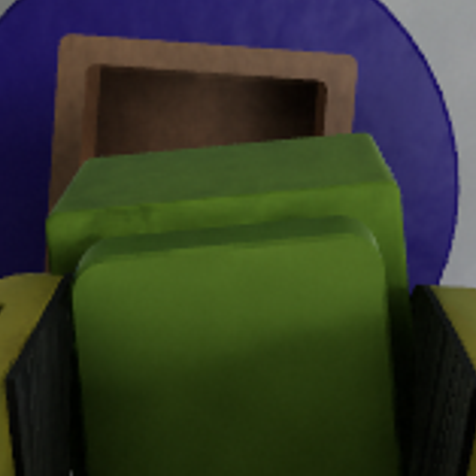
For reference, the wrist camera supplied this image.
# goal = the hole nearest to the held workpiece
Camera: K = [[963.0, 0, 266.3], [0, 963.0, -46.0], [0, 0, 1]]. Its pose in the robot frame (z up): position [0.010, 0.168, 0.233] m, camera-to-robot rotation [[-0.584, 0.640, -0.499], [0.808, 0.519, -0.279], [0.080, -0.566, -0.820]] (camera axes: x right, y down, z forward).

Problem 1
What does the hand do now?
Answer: Twist the held workpiece 10 deg clockwise, as seen from its back end. Shift the held workpiece 6.0 mm left and 1.5 mm closer to the camera. Then push it straight in.

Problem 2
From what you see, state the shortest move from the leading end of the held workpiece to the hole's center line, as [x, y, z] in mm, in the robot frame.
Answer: [2.3, -5.7, 0.8]

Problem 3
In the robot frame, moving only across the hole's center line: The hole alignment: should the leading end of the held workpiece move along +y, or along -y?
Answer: -y

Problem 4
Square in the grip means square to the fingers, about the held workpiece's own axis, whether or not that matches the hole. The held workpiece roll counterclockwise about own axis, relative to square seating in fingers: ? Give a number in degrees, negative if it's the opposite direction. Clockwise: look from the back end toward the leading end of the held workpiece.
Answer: 8
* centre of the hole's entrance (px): (198, 191)
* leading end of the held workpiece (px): (240, 287)
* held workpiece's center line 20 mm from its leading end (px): (238, 377)
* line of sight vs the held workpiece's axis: 22 deg
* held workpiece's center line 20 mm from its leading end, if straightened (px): (240, 378)
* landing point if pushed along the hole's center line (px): (241, 204)
